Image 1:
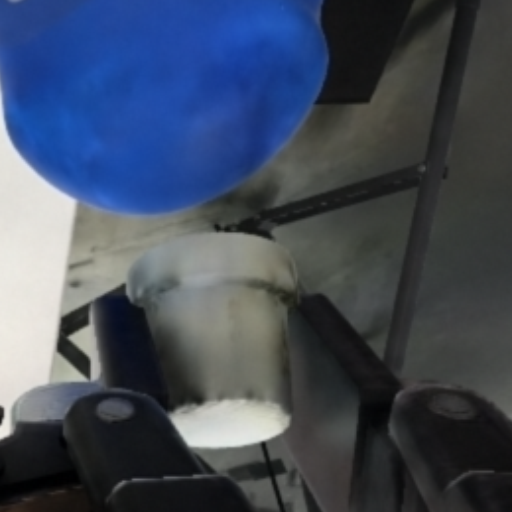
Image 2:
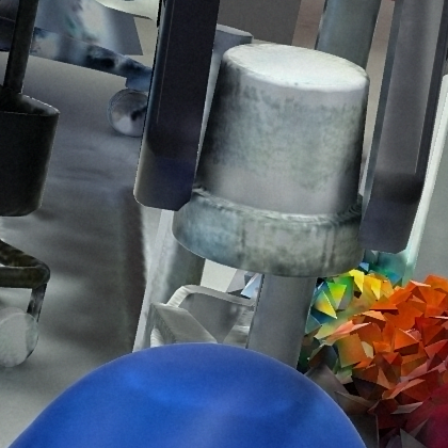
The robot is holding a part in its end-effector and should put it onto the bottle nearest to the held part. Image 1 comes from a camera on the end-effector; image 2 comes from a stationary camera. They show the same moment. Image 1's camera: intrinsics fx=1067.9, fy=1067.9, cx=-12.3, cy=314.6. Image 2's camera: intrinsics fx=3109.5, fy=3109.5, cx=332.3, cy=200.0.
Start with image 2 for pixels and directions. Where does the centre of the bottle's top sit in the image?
(235, 351)

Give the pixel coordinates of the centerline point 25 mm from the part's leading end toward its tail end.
(297, 62)

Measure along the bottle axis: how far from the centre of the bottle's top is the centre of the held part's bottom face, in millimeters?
15.9 mm

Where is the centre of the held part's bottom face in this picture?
(267, 245)

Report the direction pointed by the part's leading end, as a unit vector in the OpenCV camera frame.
[-0.16, 0.94, 0.29]

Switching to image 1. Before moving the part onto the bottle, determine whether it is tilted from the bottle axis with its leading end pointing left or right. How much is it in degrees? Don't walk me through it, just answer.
right, 5 degrees

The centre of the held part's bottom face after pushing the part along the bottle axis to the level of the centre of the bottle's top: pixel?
(192, 195)

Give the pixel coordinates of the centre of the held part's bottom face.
(209, 273)

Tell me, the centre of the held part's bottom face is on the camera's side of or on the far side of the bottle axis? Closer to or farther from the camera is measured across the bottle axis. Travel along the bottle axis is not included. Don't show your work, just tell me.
far side

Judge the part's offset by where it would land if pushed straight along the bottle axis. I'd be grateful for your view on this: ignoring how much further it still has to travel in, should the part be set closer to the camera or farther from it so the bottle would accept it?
closer

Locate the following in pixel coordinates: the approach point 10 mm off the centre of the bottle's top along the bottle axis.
(202, 224)

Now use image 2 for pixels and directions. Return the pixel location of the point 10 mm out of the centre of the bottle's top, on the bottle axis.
(251, 279)

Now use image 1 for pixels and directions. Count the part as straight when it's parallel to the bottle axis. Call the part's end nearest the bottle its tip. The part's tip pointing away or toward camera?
toward

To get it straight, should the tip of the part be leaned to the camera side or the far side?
Lean it 6° to the far side.

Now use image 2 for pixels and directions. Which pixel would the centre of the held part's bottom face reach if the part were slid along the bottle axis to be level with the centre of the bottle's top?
(240, 360)

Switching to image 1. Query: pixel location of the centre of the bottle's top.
(191, 175)

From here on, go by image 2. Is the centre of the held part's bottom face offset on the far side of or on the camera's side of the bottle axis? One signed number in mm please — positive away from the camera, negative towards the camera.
-4.8

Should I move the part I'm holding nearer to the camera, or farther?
I should move it farther.
